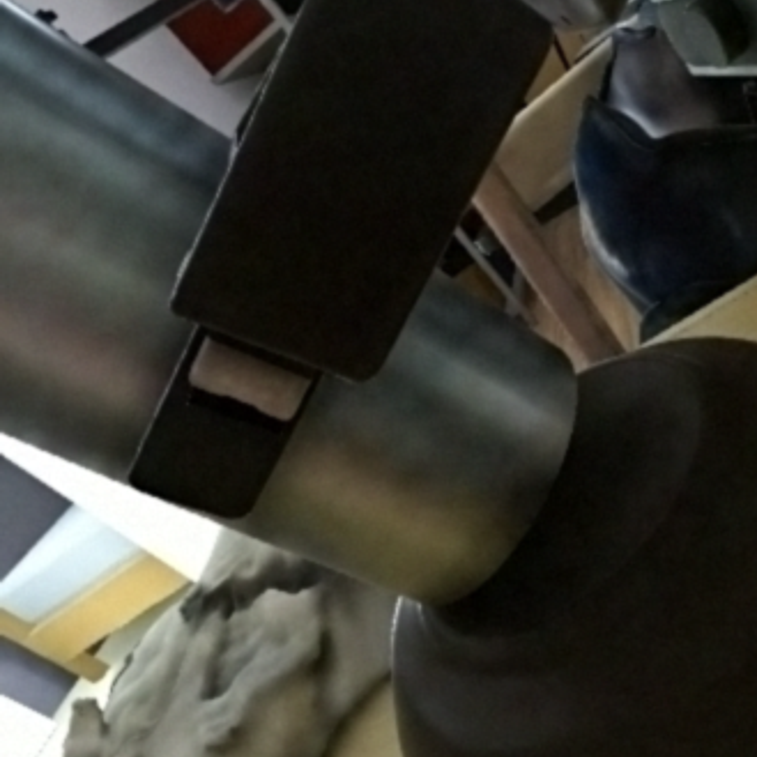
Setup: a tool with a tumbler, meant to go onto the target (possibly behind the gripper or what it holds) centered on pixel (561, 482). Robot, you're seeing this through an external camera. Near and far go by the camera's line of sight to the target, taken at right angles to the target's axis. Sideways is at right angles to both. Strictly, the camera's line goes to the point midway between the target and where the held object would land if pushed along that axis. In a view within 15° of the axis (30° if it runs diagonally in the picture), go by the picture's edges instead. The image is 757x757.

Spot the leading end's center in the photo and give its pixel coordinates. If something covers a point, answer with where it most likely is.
x=485, y=466
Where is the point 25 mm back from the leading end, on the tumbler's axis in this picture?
x=410, y=427
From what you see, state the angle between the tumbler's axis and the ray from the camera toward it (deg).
66
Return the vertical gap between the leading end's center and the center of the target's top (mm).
17.0
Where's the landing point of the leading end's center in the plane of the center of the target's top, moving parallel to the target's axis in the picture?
x=521, y=502
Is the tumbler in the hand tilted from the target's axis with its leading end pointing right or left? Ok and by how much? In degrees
15° right
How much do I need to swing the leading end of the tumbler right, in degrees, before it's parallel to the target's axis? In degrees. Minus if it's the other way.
-15
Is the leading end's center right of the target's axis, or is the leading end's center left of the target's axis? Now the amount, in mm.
12.2 mm left
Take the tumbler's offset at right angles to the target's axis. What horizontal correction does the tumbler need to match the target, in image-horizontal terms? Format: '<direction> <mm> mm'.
right 12.2 mm
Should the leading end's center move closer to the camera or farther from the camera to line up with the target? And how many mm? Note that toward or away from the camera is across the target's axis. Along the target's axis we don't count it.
8.0 mm closer
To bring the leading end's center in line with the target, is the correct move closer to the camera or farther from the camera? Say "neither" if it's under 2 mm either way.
closer
